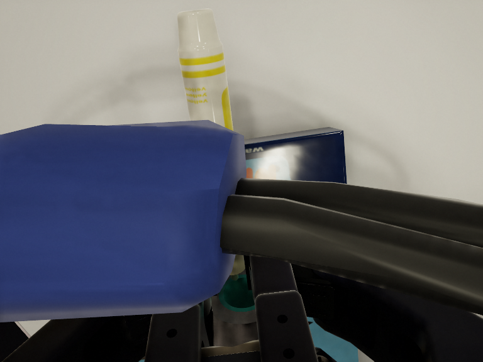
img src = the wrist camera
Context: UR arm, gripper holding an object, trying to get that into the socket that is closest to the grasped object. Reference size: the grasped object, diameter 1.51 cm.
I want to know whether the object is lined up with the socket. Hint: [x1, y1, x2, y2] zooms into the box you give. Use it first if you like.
[160, 220, 270, 330]
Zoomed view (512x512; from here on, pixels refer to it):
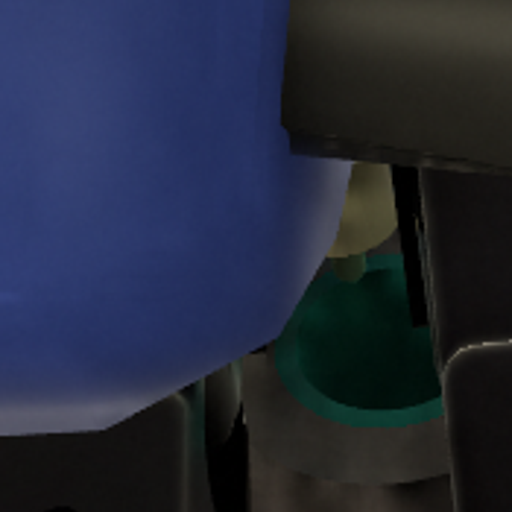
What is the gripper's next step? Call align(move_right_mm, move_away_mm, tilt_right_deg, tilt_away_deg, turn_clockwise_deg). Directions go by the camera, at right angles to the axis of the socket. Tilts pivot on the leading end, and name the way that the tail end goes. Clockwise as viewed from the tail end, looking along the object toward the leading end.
align(2.9, -8.3, 0, -1, 0)
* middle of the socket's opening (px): (390, 335)
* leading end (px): (350, 278)
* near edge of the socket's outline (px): (402, 408)
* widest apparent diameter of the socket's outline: 192 px
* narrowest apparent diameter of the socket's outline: 141 px
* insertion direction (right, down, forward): [0.11, 0.88, 0.47]
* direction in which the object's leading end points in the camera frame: [0.11, 0.88, 0.45]
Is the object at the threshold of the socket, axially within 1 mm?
yes
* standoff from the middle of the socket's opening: 0 mm
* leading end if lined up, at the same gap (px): (390, 334)
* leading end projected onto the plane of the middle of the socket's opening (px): (351, 278)
